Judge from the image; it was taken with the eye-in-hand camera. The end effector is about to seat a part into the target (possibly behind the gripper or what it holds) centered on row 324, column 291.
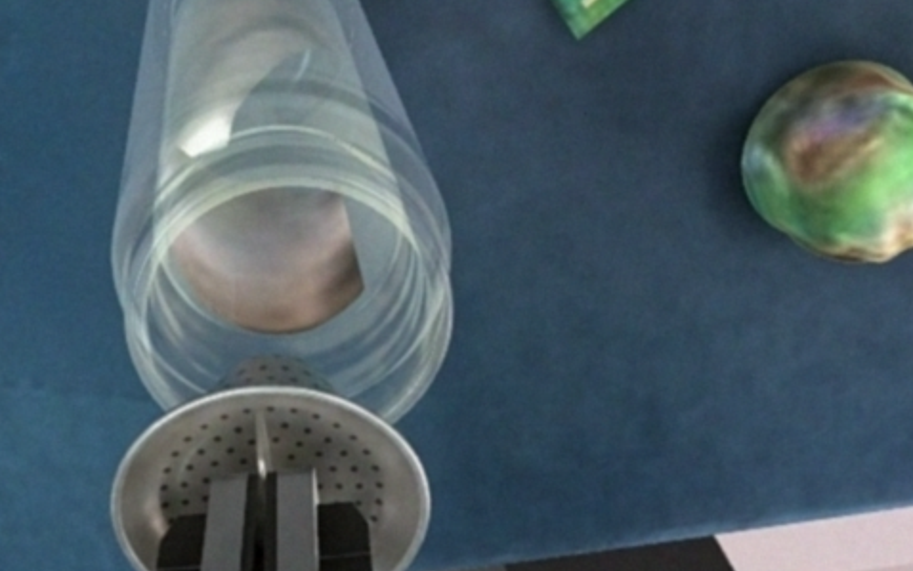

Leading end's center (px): [274, 404]
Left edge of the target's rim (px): [145, 339]
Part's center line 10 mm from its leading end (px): [273, 442]
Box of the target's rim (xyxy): [144, 187, 435, 445]
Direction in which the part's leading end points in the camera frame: [-0.06, -0.59, 0.81]
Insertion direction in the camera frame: [-0.12, -0.50, 0.86]

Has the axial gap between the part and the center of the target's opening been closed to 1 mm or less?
No
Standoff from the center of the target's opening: 11.7 mm
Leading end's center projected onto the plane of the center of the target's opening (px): [271, 369]
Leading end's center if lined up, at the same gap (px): [296, 357]

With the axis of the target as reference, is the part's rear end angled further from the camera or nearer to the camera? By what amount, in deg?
5 deg further

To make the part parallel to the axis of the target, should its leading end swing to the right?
No

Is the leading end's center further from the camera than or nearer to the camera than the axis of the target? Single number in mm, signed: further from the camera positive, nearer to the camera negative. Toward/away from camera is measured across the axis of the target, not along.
8.3

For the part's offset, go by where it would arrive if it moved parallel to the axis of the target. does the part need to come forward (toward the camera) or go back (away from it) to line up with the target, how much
forward, 8.3 mm
